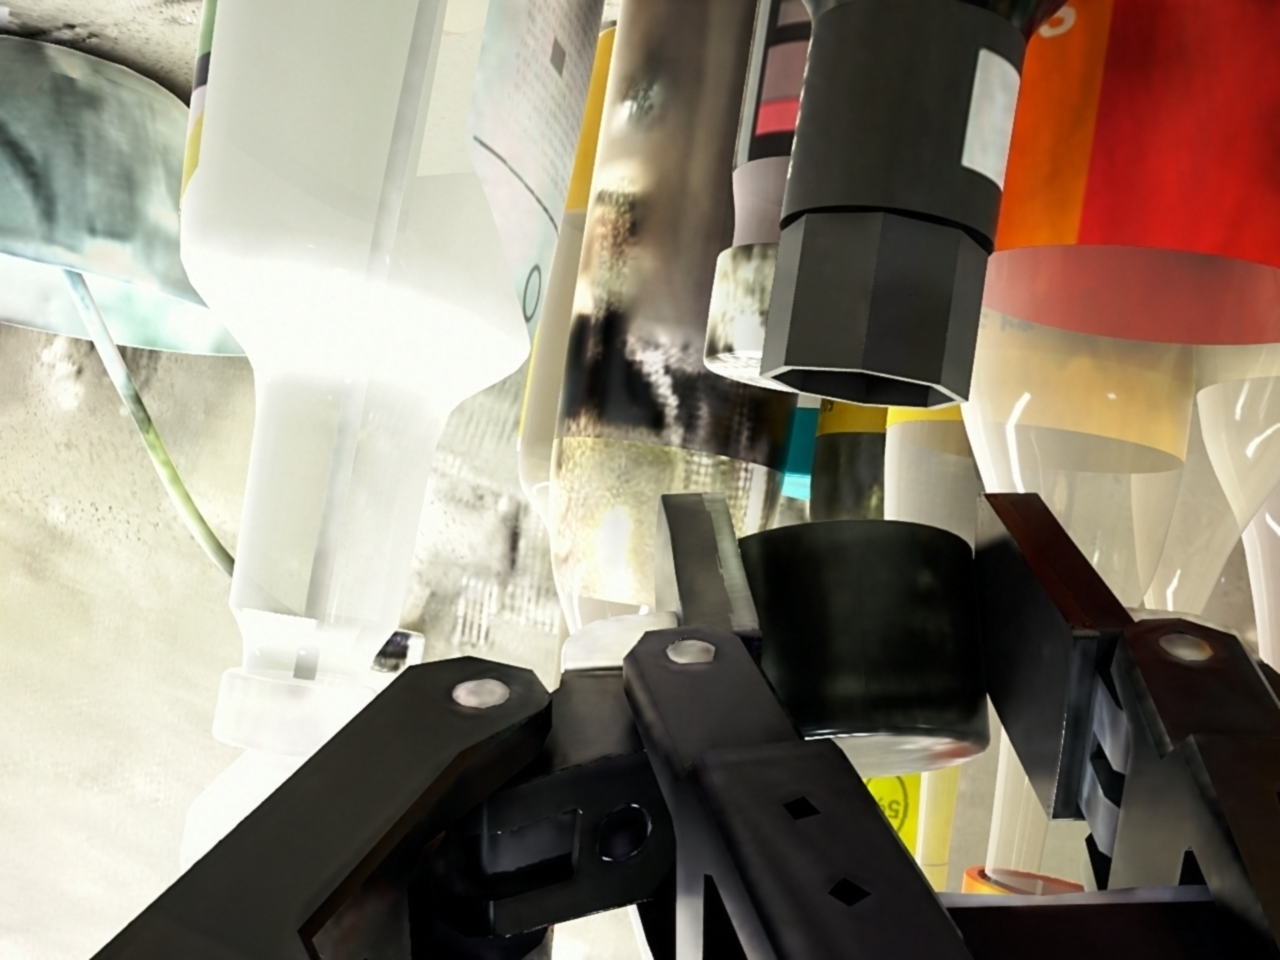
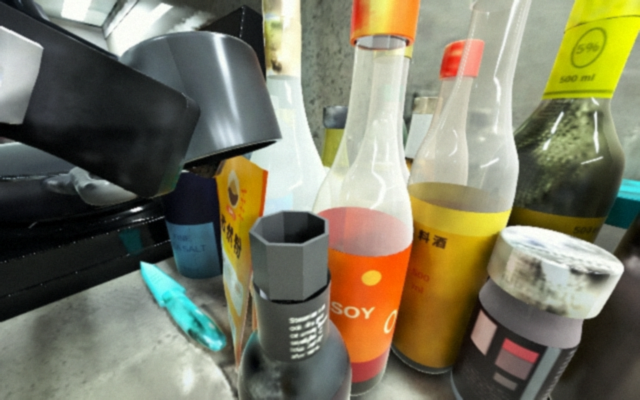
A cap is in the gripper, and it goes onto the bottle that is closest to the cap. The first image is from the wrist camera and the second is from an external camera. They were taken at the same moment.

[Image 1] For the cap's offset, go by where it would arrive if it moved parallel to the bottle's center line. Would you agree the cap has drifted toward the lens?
Yes
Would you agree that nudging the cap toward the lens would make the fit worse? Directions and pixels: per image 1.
Yes
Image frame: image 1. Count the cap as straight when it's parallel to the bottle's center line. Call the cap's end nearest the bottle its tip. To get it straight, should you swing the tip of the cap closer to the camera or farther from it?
closer
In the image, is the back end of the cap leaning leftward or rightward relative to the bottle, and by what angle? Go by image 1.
Rightward, 12°
